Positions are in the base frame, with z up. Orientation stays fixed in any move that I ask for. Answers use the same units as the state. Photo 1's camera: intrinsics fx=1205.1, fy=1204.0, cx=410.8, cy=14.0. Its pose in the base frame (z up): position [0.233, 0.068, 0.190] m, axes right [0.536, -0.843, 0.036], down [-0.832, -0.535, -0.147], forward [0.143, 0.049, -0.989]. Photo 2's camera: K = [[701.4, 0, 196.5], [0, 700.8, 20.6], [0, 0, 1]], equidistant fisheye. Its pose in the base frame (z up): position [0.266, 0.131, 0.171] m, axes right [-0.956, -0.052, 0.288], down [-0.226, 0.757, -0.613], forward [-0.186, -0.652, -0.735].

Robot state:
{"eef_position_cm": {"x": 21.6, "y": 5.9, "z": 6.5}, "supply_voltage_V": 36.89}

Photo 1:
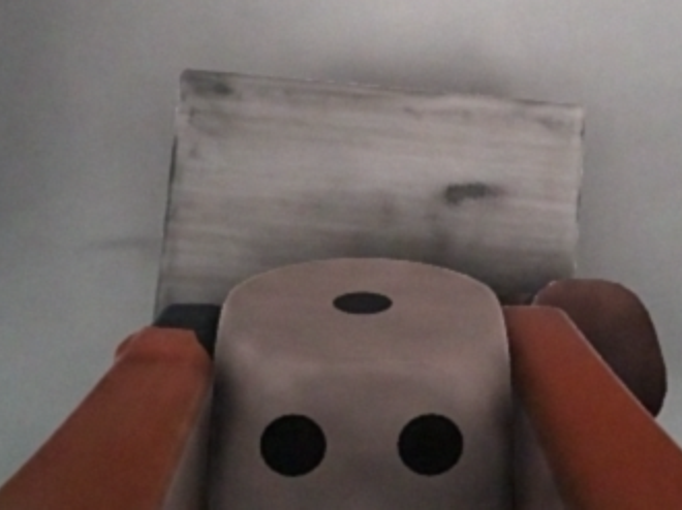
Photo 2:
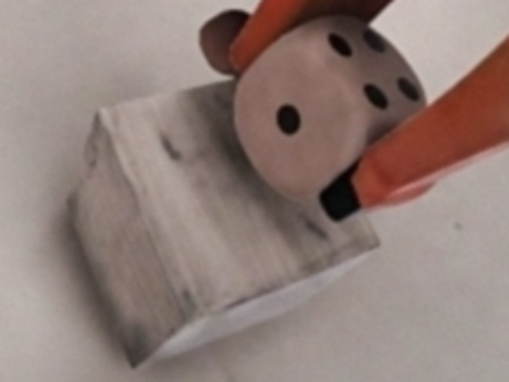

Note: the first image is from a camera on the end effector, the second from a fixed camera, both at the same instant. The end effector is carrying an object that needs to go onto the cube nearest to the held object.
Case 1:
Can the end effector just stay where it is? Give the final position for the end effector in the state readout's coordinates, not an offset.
{"x": 21.6, "y": 5.9, "z": 6.5}
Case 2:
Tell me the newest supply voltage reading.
36.89 V
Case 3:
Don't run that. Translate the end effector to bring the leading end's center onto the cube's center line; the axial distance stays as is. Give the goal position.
{"x": 22.3, "y": 6.3, "z": 6.5}
